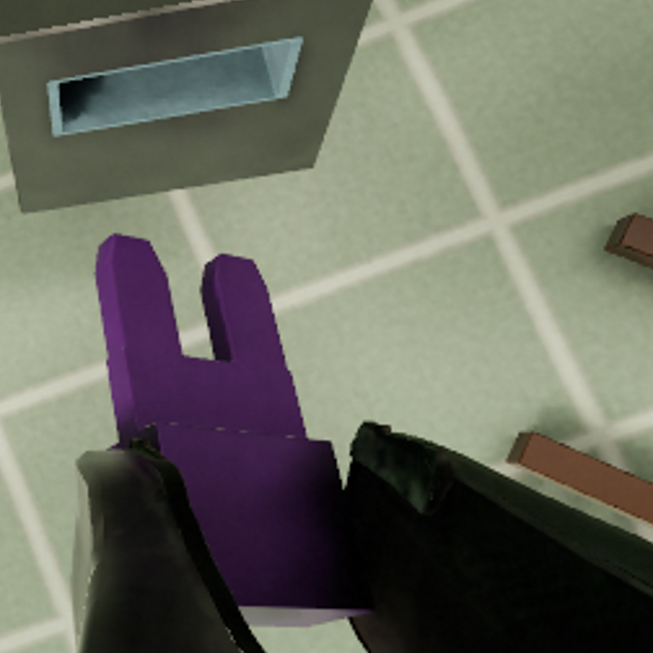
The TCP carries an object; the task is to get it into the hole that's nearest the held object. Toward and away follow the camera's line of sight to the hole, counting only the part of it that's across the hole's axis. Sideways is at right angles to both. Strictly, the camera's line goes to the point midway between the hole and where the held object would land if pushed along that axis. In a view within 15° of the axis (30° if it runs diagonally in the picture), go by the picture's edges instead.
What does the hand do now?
Tilt the object's back end 4 degrees away from the viewer, pivoting on its leading end. Twist it 35 degrees anticlockwise, as seen from its back end. Shift the object 3.3 mm to the right and 18.3 mm toward the viewer. Then slide it straight in.

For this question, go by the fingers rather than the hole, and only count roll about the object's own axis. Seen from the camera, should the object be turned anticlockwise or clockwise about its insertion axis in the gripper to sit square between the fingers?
Anticlockwise

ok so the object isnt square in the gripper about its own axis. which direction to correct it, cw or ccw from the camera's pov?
ccw

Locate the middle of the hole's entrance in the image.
(170, 89)

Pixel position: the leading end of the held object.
(177, 250)

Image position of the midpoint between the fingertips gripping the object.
(243, 488)

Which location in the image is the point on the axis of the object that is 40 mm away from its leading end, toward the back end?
(239, 554)

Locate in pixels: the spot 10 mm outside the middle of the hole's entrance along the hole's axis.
(186, 160)

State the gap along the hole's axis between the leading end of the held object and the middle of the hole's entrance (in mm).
13.1 mm

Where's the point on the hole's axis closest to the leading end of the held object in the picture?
(191, 183)

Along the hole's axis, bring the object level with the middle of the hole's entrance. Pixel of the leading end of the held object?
(159, 164)

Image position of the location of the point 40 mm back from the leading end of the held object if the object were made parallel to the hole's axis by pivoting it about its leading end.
(241, 557)
